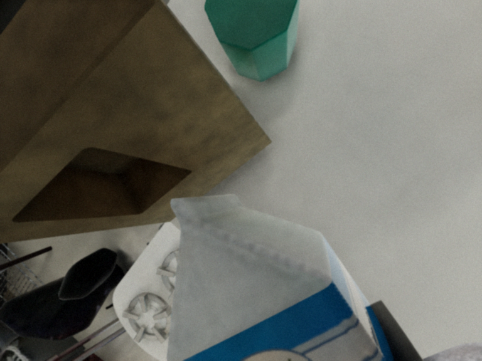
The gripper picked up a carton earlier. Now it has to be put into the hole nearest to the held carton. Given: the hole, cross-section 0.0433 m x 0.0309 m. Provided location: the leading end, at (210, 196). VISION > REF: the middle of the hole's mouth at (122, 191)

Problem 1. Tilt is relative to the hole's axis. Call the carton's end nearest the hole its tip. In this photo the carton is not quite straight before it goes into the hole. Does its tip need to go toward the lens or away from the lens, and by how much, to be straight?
Away from the lens, 4°

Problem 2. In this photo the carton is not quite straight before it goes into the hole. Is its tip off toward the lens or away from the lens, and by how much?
Toward the lens, 4°

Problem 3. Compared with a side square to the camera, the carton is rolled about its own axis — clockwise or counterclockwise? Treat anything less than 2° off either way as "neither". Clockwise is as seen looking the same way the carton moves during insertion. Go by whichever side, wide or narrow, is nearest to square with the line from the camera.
counterclockwise

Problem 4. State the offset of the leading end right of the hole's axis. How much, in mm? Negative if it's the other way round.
22.1

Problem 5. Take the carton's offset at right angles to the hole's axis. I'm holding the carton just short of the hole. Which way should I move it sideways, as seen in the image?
Left.

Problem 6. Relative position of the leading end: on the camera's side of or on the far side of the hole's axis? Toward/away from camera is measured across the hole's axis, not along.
camera's side

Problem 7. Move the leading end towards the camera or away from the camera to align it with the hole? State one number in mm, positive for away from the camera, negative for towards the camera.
7.4
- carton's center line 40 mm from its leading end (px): (286, 322)
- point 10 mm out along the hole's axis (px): (135, 217)
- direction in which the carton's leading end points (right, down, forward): [-0.53, -0.83, 0.19]
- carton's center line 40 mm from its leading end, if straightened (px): (290, 326)
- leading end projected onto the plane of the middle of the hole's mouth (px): (183, 150)
